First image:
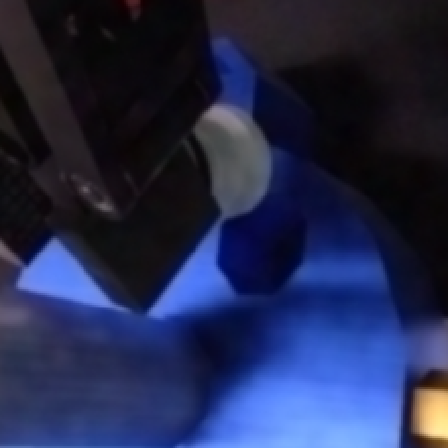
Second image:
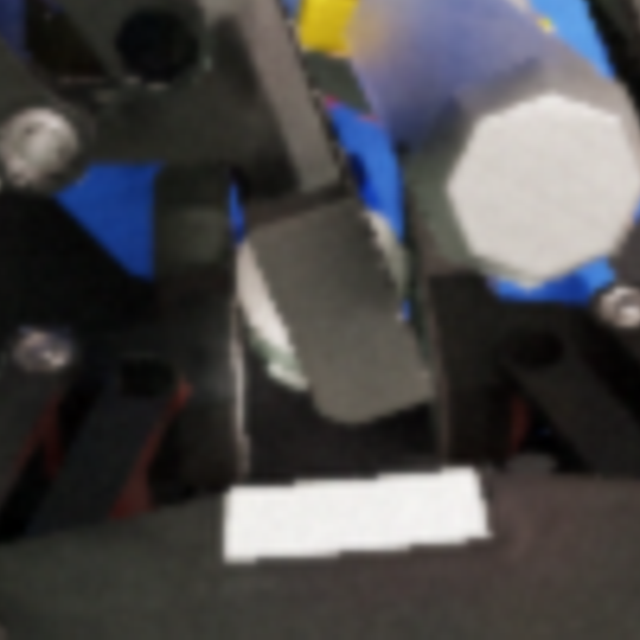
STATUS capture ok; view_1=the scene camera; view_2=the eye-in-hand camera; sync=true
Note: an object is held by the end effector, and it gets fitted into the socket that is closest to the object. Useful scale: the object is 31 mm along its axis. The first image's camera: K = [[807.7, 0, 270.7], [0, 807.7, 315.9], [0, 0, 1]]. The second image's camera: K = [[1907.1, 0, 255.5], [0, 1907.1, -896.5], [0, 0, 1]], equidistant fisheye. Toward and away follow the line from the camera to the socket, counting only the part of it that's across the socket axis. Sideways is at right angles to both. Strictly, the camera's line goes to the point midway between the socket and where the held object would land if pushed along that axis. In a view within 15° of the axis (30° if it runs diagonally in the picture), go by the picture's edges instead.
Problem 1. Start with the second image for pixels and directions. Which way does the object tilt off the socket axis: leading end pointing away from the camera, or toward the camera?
away

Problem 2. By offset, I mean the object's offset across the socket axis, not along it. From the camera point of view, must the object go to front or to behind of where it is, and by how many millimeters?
To front, 12 mm
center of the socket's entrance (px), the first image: [259, 243]
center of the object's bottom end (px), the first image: [233, 159]
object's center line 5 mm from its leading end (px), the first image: [213, 164]
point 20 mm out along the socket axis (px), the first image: [190, 216]
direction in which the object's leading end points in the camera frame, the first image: [0.61, -0.30, 0.73]
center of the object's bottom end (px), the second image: [323, 321]
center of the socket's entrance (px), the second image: [300, 208]
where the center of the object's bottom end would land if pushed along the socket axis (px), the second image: [317, 292]
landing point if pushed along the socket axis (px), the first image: [275, 181]
